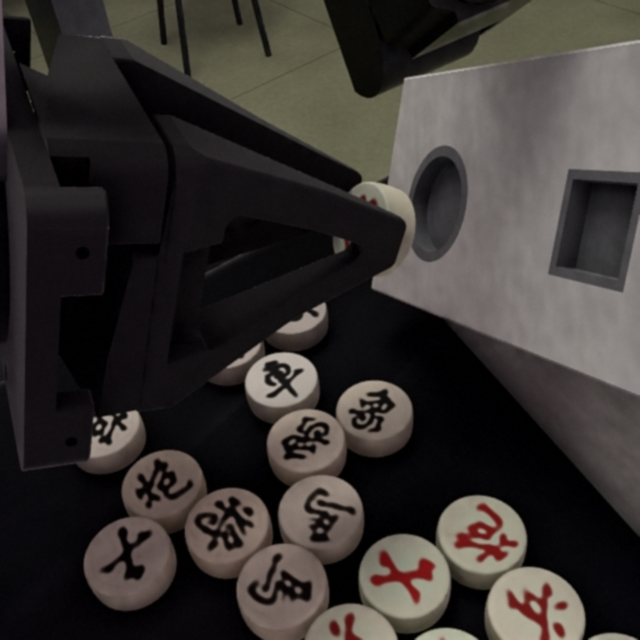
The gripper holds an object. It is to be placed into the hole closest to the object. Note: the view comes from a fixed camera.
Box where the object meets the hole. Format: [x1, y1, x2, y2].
[240, 100, 590, 450]
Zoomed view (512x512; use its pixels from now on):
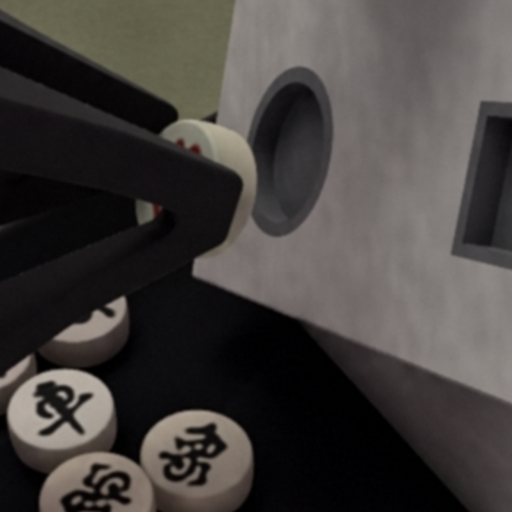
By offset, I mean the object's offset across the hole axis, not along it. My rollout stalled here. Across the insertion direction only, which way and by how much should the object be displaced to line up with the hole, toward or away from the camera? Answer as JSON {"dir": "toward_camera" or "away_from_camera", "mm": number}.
{"dir": "away_from_camera", "mm": 18.6}
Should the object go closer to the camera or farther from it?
Farther
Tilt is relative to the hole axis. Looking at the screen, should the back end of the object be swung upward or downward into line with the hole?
downward
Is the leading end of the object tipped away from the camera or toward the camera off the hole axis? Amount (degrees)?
away, 11.4°
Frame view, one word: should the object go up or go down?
up
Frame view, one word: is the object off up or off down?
down
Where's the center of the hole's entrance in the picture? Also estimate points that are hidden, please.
(285, 152)
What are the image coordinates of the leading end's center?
(214, 194)
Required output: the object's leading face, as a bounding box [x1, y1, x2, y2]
[173, 129, 258, 259]
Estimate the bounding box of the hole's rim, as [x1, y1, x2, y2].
[250, 81, 324, 221]
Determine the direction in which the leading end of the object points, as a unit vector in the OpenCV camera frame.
[0.82, 0.12, 0.57]
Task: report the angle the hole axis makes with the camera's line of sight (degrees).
60.1°
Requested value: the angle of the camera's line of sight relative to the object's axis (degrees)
51.9°
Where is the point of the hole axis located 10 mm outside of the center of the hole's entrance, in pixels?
(245, 146)
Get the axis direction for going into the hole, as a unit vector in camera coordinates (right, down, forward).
[0.92, 0.07, 0.38]
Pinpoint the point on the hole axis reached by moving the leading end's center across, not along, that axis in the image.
(183, 137)
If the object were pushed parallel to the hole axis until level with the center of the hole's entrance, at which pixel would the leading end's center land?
(321, 208)
